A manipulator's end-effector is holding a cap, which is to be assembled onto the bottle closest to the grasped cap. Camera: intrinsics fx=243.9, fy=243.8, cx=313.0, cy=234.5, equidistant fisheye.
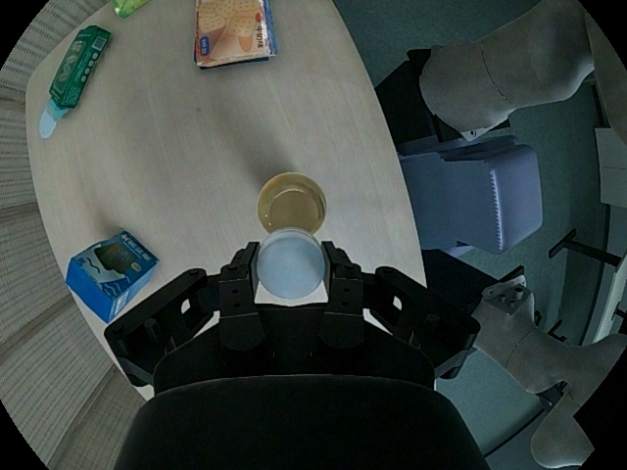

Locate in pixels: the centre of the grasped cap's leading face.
[290, 257]
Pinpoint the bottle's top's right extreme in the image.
[318, 214]
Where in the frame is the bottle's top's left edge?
[268, 215]
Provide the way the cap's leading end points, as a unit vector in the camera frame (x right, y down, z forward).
[-0.10, -0.30, 0.95]
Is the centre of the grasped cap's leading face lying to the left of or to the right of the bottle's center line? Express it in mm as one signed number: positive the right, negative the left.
-3.4
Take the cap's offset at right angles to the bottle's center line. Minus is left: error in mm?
-3.4 mm
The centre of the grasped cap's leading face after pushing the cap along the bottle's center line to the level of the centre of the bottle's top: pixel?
[289, 247]
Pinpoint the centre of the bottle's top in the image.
[293, 214]
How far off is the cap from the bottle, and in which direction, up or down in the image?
24.2 mm down
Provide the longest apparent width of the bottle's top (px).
49
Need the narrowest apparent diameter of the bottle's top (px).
48
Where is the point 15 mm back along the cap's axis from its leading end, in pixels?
[290, 267]
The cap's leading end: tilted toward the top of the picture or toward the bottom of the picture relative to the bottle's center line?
up
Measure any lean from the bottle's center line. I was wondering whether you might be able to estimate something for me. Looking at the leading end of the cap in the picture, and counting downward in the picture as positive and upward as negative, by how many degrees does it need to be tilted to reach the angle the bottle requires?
+5°
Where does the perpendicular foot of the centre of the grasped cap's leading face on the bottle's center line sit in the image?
[295, 220]
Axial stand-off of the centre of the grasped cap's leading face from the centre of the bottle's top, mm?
Hard to tell when looking along the axis: roughly 16 to 34 mm. A look from the side would help.
